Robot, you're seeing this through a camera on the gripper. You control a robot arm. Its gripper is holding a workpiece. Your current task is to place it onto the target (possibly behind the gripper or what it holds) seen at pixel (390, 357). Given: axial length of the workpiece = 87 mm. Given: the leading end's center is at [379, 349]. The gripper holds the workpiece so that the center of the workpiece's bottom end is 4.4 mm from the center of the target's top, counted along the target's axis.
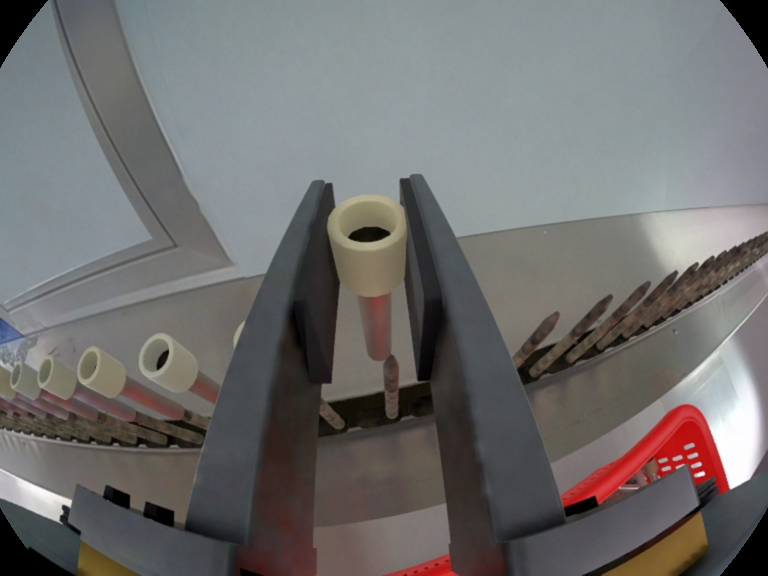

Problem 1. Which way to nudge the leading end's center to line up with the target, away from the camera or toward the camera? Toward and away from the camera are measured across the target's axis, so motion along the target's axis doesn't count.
toward
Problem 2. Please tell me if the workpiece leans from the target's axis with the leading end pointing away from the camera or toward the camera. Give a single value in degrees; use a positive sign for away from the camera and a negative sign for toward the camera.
1
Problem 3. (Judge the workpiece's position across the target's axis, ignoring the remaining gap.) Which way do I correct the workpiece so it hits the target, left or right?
right
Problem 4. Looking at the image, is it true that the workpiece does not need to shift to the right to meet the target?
No
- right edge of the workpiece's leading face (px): [391, 349]
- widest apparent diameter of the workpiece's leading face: 24 px
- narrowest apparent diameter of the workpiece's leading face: 22 px
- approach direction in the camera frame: [0.03, 0.57, 0.82]
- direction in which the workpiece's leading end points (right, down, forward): [0.02, 0.56, 0.83]
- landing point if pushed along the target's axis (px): [379, 353]
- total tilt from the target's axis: 1°
